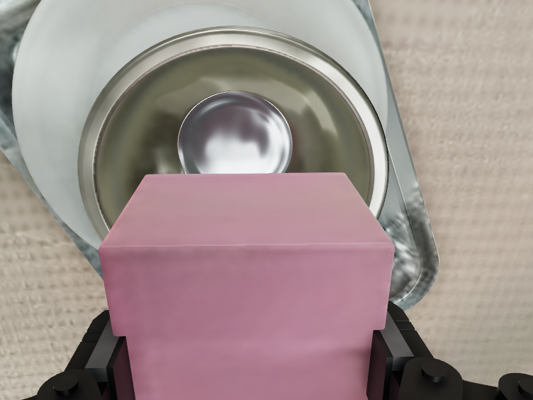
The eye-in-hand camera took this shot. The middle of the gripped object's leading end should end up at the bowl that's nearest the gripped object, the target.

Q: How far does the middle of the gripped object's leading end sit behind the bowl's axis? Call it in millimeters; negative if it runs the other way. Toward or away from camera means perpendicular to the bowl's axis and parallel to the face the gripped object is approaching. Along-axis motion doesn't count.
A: 12
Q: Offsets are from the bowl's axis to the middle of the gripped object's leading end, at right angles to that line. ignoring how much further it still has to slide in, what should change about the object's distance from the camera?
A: make it closer
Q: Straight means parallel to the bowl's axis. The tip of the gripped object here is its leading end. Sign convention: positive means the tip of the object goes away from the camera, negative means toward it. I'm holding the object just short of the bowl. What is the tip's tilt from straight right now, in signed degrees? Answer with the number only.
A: 6
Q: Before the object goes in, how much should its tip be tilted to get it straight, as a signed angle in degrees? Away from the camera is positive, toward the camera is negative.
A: -6°
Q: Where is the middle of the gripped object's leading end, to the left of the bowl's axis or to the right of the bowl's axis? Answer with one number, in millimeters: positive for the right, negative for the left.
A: 5
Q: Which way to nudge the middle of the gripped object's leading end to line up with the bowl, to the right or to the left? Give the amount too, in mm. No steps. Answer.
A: Left, 5 mm
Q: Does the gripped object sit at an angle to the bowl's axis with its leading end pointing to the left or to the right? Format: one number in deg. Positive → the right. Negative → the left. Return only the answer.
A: 0
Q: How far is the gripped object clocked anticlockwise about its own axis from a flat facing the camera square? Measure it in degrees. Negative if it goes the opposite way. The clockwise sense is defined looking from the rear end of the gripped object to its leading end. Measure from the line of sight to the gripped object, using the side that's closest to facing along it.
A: 0
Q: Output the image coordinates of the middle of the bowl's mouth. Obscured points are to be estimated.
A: (234, 192)
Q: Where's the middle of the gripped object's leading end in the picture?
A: (248, 258)
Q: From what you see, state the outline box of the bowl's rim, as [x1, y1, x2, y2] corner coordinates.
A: [92, 45, 374, 300]
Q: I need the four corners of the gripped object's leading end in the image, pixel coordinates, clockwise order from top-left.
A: (144, 173), (345, 167), (336, 330), (164, 336)
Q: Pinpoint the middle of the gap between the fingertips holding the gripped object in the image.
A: (248, 315)
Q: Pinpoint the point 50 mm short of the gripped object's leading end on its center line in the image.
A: (250, 346)
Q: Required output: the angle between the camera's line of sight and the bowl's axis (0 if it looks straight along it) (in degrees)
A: 27°
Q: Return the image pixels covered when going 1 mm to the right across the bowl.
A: 2.3
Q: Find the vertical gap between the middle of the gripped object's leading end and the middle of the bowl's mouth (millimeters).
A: 34 mm
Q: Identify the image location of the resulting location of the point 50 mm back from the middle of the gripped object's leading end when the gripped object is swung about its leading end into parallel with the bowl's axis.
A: (252, 360)
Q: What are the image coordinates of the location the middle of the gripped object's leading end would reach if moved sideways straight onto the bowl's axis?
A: (234, 233)
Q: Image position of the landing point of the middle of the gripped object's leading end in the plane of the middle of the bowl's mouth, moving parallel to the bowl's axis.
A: (246, 215)
